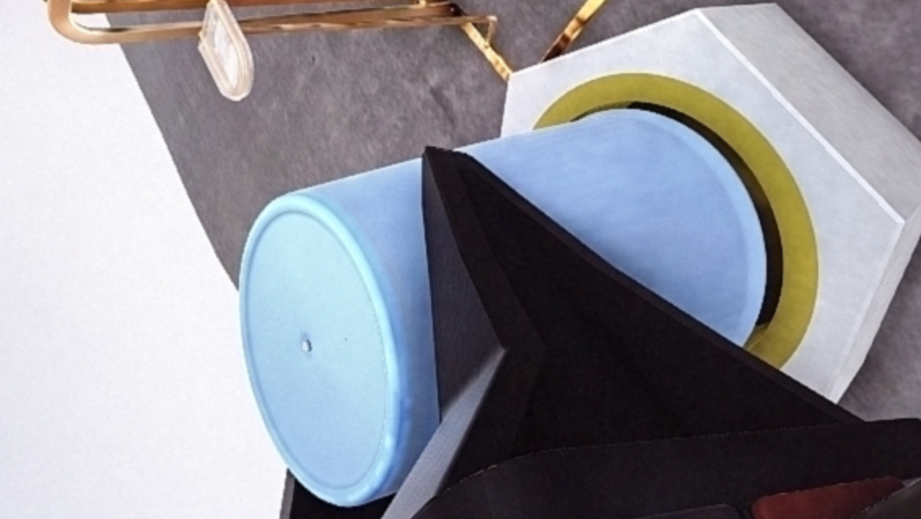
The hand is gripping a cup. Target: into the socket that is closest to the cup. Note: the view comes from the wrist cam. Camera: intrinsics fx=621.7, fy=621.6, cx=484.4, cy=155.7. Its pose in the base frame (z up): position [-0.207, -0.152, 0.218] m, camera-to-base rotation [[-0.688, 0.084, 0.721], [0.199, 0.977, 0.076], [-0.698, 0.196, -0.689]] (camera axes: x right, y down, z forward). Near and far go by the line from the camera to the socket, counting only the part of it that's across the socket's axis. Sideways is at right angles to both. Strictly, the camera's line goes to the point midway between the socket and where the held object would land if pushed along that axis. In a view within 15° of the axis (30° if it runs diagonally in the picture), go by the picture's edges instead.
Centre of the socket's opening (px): [637, 239]
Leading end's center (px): [625, 247]
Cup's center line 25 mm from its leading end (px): [576, 262]
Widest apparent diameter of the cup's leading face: 286 px
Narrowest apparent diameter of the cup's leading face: 235 px
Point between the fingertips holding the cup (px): [380, 261]
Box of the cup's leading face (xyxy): [522, 109, 767, 387]
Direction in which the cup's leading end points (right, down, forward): [0.71, -0.07, 0.71]
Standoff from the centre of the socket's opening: 7.8 mm
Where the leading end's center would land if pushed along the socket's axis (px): [639, 239]

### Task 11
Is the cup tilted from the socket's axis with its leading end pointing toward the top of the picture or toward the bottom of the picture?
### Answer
Down

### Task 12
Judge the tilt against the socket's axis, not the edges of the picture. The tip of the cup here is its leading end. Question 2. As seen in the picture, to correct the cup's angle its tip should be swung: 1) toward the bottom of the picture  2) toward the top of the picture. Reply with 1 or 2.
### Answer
2

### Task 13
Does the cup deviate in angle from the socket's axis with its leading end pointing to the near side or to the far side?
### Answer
Far side

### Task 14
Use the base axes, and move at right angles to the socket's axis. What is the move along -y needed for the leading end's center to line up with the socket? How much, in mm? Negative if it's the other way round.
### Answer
0.0

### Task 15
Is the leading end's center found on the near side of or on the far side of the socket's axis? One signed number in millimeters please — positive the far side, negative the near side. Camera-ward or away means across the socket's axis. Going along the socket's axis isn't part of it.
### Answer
-0.5

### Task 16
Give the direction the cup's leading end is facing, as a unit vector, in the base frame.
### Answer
[0.02, 0.13, -0.99]

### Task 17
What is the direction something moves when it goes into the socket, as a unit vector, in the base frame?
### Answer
[0.00, 0.00, -1.00]

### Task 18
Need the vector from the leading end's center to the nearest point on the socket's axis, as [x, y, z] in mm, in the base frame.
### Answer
[0.5, 0.0, 0.0]
